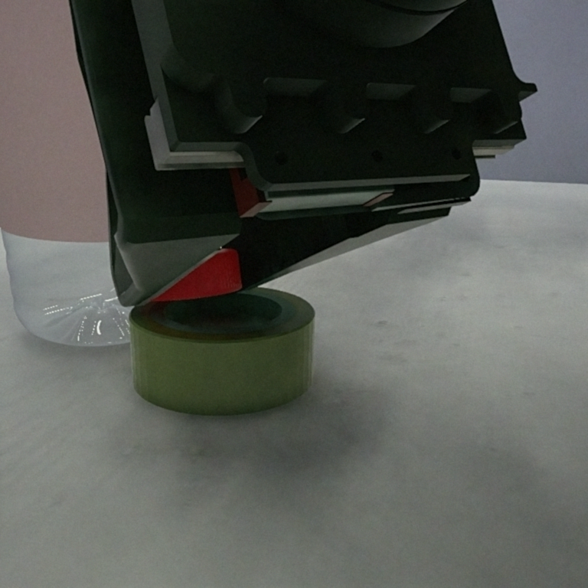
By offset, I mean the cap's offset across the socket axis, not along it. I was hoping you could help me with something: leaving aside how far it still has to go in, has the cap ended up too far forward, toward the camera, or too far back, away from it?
back
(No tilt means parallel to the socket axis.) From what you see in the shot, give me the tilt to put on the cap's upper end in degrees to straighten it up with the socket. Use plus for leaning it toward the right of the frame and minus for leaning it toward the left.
4°
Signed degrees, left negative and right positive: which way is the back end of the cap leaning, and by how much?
-4°
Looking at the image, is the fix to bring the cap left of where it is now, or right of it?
The fix is to bring it right.
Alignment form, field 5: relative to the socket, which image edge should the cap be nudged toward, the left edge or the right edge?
Right edge
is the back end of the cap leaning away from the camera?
yes
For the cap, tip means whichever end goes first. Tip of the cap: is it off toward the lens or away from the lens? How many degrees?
Toward the lens, 10°
